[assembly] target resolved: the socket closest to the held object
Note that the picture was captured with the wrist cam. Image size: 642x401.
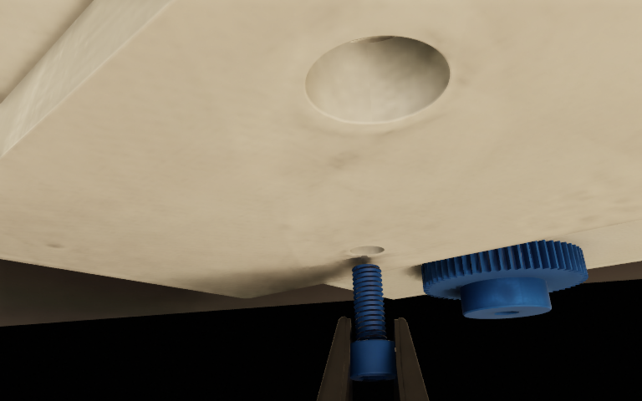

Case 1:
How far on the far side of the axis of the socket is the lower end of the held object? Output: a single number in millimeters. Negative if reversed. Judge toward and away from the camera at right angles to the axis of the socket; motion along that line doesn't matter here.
7.1

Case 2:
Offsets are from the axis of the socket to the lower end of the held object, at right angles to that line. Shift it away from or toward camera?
Toward

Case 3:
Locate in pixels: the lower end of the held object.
(366, 269)

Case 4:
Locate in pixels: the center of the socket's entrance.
(367, 251)

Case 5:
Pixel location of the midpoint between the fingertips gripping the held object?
(374, 329)

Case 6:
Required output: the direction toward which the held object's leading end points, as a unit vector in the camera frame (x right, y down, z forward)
[-0.02, -0.88, 0.48]

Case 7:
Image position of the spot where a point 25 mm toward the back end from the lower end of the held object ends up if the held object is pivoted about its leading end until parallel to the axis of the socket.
(371, 364)

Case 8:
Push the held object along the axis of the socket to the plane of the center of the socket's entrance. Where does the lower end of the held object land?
(365, 258)
